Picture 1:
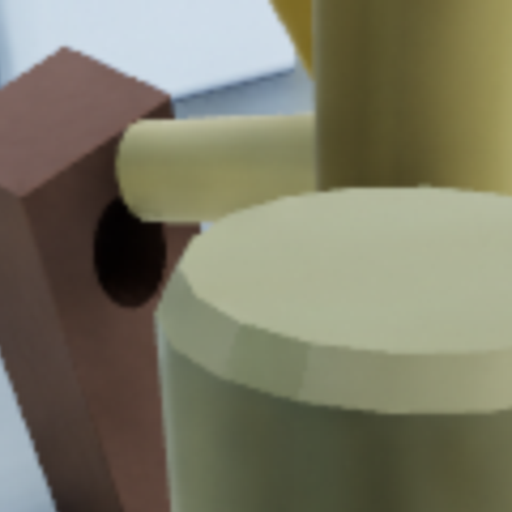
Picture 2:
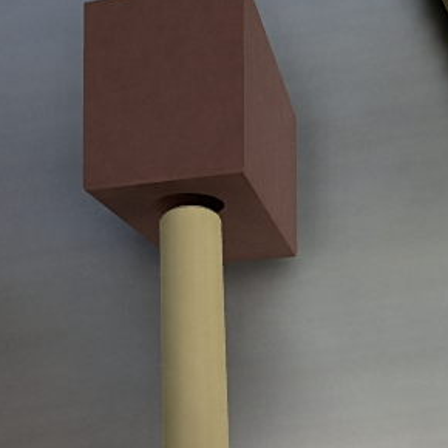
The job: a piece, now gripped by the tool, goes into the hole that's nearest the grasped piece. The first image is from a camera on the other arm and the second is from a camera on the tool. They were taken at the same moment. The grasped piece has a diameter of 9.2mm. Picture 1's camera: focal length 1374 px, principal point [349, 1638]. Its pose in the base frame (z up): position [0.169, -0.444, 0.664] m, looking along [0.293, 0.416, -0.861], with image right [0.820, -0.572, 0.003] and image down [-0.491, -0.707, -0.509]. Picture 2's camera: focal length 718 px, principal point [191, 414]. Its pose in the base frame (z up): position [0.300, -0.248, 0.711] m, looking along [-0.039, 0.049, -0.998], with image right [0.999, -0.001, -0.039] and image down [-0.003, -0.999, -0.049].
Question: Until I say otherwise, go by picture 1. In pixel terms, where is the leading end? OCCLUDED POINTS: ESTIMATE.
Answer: [144, 172]
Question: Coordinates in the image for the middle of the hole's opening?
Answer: [130, 252]
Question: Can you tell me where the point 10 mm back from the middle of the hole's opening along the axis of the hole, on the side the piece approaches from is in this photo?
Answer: [167, 273]
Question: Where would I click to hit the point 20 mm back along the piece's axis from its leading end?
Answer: [224, 171]
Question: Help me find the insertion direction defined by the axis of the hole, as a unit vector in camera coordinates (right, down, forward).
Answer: [-0.57, -0.71, 0.42]
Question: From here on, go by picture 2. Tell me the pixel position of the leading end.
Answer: [190, 219]
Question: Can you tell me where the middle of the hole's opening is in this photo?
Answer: [188, 205]
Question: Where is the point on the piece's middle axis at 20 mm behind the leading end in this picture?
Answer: [193, 347]
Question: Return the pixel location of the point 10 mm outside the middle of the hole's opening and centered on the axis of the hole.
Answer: [188, 267]
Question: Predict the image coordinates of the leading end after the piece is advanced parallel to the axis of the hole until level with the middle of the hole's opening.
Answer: [190, 185]
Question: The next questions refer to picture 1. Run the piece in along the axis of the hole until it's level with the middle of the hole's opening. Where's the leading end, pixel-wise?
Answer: [125, 162]
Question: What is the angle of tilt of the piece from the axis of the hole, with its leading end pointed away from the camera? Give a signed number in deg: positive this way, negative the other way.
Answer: 3
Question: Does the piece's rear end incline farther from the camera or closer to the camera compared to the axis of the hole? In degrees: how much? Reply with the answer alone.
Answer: 3° closer
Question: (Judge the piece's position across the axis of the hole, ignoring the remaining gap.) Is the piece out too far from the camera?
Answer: No
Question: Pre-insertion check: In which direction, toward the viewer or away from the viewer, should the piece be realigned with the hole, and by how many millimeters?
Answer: Away from the viewer, 3.3 mm
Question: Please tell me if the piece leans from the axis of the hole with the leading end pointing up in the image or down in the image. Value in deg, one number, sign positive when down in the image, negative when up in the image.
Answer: 10
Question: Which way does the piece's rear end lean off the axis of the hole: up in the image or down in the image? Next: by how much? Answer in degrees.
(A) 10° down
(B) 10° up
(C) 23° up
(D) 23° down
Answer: B
